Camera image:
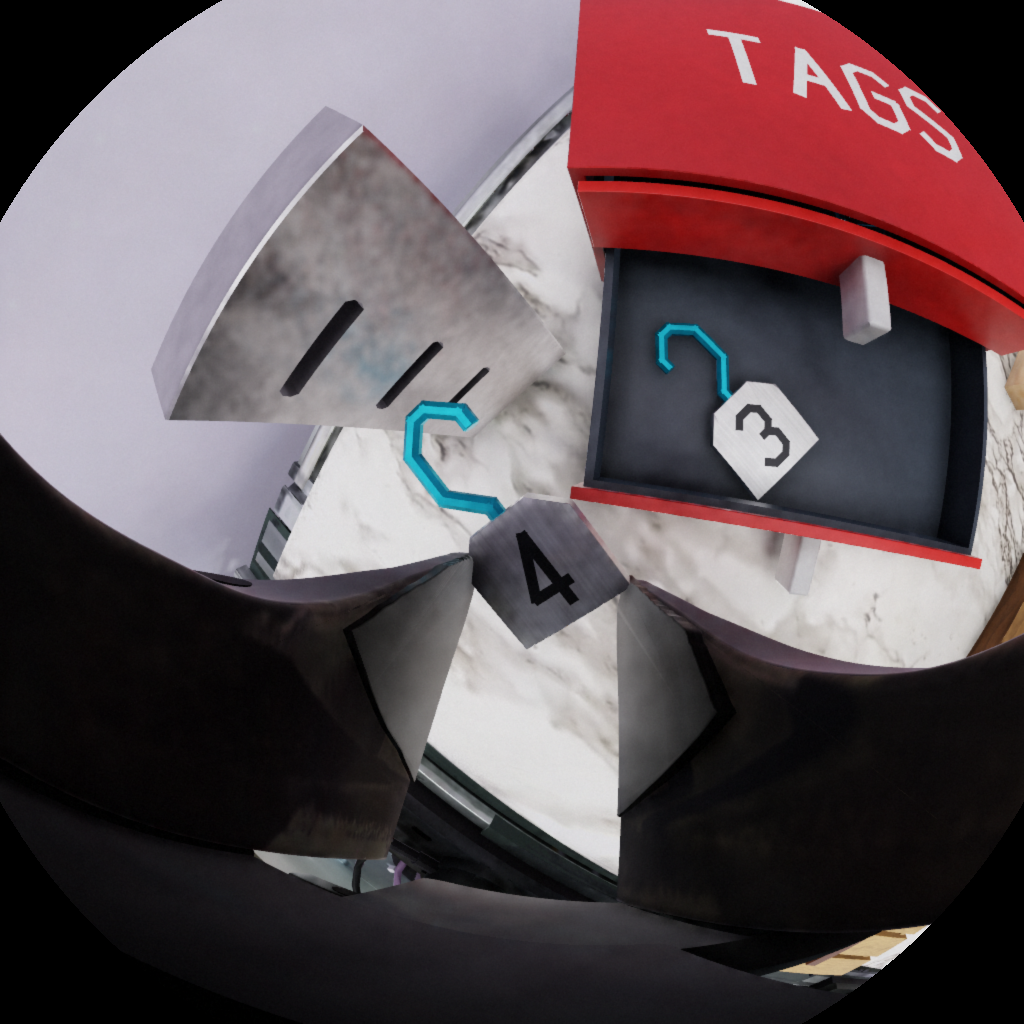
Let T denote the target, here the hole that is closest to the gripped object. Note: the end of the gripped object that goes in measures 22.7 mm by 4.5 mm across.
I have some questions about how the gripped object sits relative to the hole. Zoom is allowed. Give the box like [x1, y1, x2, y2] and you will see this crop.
[250, 220, 630, 600]
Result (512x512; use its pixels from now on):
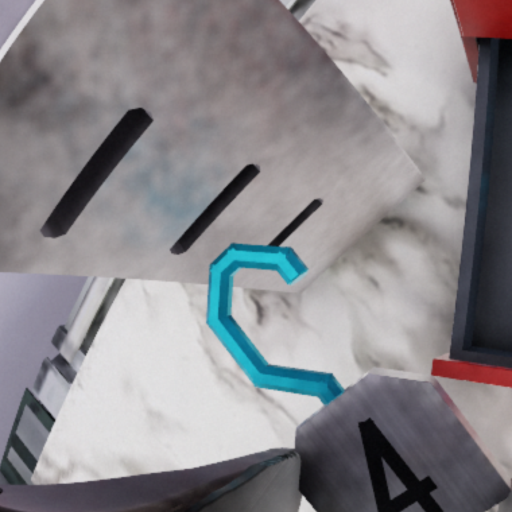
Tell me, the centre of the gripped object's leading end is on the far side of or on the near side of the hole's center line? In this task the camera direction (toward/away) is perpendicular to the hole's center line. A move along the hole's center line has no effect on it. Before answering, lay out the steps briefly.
Leading end at (222,253), hole at (214,210)
Gap along the axis ≈ 5.0 mm
Pushed straight in, it lands at (208,235)
Its miss has a component of 16.7 px to the far side
Scale that way ≈ 2.45 px/mm
Offset = 16.7 / 2.45 = 6.8 mm
Final answer: Far side
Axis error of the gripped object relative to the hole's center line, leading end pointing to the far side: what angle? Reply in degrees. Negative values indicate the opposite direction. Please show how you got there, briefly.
If it were straight, the gripped object would be seen about 65° from end-on
It's seen about 73° from end-on
Its rear end leans 73 - 65 = 8° to the far side, so its leading end points to the near side
Final answer: -8
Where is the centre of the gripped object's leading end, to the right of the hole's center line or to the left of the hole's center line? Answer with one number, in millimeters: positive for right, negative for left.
-3.8
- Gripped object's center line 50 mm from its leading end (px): (382,458)
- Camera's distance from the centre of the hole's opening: 10.4 cm
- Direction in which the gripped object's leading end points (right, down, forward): [-0.62, -0.79, -0.05]
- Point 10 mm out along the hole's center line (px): (243,247)
